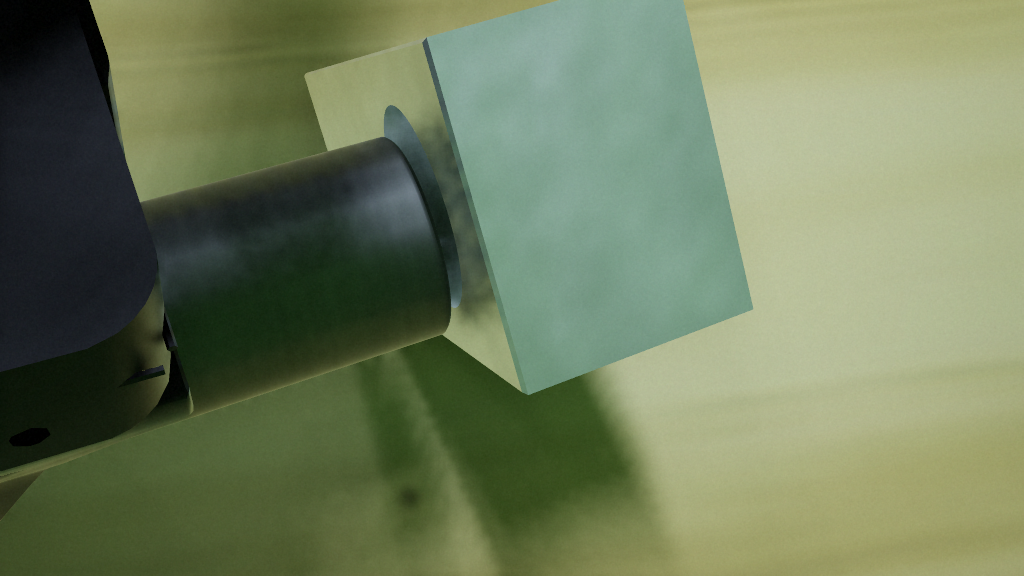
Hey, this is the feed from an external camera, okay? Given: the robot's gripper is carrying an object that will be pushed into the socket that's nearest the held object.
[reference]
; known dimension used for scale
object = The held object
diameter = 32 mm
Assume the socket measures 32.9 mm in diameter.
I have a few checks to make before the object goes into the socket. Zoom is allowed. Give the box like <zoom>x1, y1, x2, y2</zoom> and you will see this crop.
<zoom>180, 120, 630, 570</zoom>
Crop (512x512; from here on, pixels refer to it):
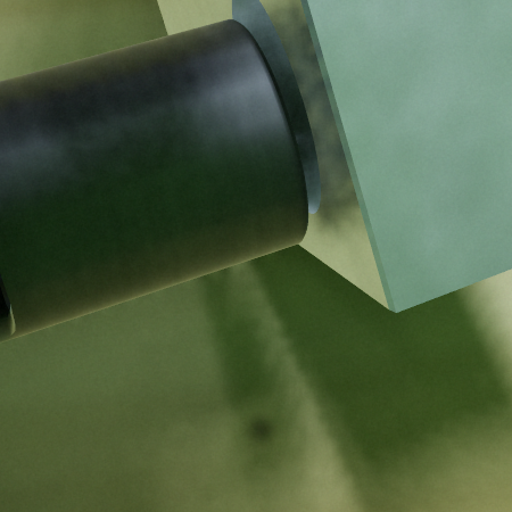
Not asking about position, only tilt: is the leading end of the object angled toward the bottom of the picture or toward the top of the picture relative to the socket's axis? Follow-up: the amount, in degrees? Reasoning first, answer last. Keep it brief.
Leading end at (265, 131)
30 mm back along its center line: (49, 196)
If it were straight, that would be at (51, 202)
The difference has a component of 5.9 px toward the top of the picture
At about 7.71 px/mm, that's 5.9 / 7.71 = 0.8 mm
Its tail end leans asin(0.8 / 30) = 2° that way, so its leading end points toward the bottom of the picture
Answer: Down, 2°
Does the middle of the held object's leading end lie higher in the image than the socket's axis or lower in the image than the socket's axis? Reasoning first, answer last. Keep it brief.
Leading end at (265, 131), socket at (274, 100)
Gap along the axis ≈ 2.5 mm
Pushed straight in, it lands at (282, 126)
Its miss has a component of 27.5 px toward the bottom of the picture
Scale that way ≈ 7.32 px/mm
Offset = 27.5 / 7.32 = 3.8 mm
Answer: Lower
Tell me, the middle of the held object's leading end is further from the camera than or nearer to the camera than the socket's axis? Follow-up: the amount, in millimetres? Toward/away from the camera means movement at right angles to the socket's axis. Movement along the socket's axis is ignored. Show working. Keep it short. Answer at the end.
Leading end at (265, 131), socket at (274, 100)
Gap along the axis ≈ 2.5 mm
Pushed straight in, it lands at (282, 126)
Its miss has a component of 0.4 px further from the camera
Scale that way ≈ 1.49 px/mm
Offset = 0.4 / 1.49 = 0.3 mm
Answer: Further, 0.3 mm
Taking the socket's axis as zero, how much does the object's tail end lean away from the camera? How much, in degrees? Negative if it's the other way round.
-2
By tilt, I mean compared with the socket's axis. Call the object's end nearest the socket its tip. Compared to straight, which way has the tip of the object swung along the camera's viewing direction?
Away from the camera
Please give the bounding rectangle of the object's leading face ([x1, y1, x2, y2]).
[225, 18, 310, 243]
